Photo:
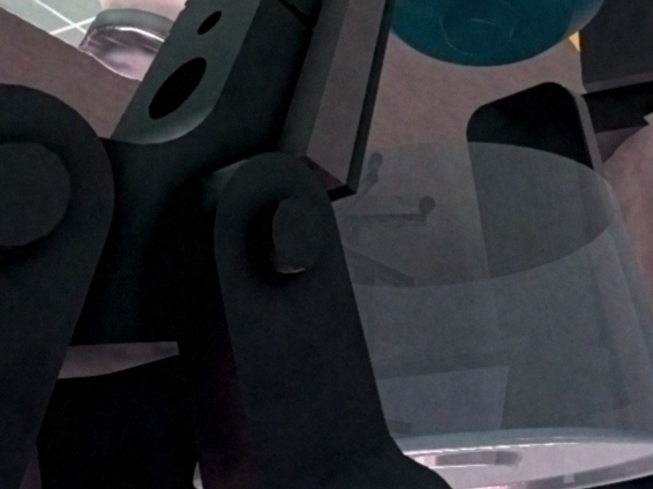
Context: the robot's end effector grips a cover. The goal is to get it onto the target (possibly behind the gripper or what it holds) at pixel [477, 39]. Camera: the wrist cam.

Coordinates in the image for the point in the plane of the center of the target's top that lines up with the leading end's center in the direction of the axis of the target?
(449, 47)
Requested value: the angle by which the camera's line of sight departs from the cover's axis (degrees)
70
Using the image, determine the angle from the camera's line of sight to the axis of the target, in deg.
56
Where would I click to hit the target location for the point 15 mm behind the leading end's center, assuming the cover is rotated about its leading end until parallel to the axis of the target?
(425, 361)
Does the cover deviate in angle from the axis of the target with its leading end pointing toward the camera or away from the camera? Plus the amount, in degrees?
1 degree away
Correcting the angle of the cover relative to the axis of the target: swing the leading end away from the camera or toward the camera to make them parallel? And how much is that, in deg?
1 degree toward
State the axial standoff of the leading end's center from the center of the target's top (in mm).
28
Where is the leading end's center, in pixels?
(435, 227)
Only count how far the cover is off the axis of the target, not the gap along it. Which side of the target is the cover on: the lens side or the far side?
the far side
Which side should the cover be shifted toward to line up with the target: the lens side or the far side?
the lens side
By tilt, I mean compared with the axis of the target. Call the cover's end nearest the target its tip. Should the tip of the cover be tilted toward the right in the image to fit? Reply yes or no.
yes
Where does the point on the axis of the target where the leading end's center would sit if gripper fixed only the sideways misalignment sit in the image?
(469, 221)
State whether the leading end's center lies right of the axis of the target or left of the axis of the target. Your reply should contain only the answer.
left
